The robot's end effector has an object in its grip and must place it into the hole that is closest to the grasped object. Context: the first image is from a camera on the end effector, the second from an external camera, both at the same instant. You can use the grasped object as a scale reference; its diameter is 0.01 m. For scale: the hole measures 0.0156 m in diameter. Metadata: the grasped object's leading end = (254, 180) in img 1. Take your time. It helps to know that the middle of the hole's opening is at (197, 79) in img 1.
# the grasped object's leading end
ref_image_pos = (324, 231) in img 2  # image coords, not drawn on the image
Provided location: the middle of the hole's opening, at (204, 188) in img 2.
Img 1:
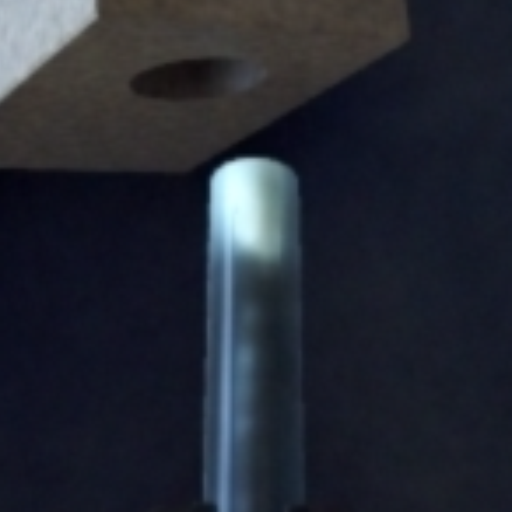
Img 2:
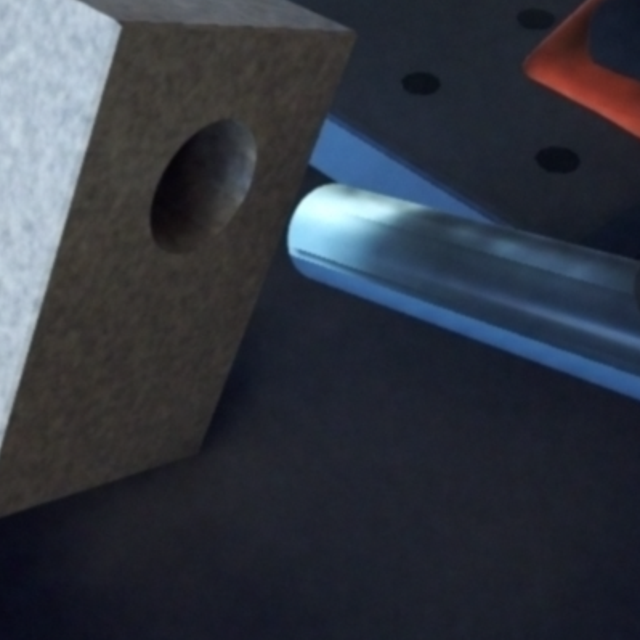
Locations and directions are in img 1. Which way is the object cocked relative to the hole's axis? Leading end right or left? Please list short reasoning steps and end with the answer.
Leading end at (254, 180)
30 mm back along its center line: (253, 419)
If it were straight, that would be at (283, 445)
The difference has a component of 27.3 px left
At about 9.45 px/mm, that's 27.3 / 9.45 = 2.9 mm
Its tail end leans asin(2.9 / 30) = 6° that way, so its leading end points right
Answer: Right
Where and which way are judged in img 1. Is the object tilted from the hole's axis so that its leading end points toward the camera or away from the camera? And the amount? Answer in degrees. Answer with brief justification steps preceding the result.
If it were straight, the object would be seen about 76° from end-on
It's seen about 55° from end-on
Its tail end leans 76 - 55 = 21° toward the camera, so its leading end points away from the camera
Answer: 21° away
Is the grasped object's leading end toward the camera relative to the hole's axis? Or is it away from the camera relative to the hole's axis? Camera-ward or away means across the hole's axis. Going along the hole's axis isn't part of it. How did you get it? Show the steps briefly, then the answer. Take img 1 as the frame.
Img 1: leading end at (254, 180), hole at (197, 79)
Img 2: leading end at (324, 231), hole at (204, 188)
Let g be the gap along the axis, d the offset away from img 1's camera, and s the offset to the right in img 1
s ≈ 5.2 mm
In img 1 it looks 12.1 mm out along the axis: 0.95 g + 0.3 d = 12.1
In img 2 it looks -2.6 mm across the axis (down is positive): 0.62 d - 0.79 s = -2.6
Solving: g = 12.0 mm, d = 2.4 mm
Answer: Away
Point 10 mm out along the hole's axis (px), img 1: (206, 164)
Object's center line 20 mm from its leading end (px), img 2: (472, 277)
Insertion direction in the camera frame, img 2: [-0.63, -0.50, 0.59]
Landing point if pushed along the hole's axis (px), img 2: (239, 180)
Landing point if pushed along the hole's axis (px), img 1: (243, 81)
